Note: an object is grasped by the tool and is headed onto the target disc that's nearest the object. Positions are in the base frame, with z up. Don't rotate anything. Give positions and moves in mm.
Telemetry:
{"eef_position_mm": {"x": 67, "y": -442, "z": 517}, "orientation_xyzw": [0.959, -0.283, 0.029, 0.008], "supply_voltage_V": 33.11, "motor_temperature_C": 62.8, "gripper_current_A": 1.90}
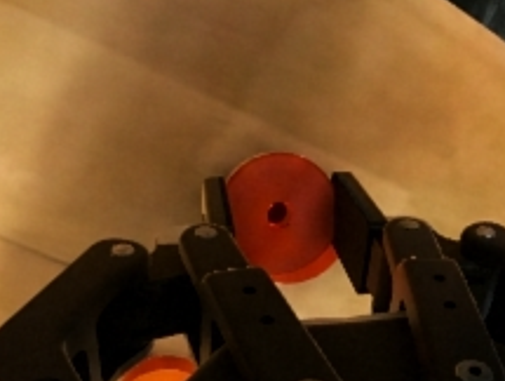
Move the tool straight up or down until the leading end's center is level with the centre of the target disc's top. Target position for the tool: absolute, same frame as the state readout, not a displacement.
{"x": 67, "y": -442, "z": 508}
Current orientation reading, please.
[0.959, -0.283, 0.029, 0.008]
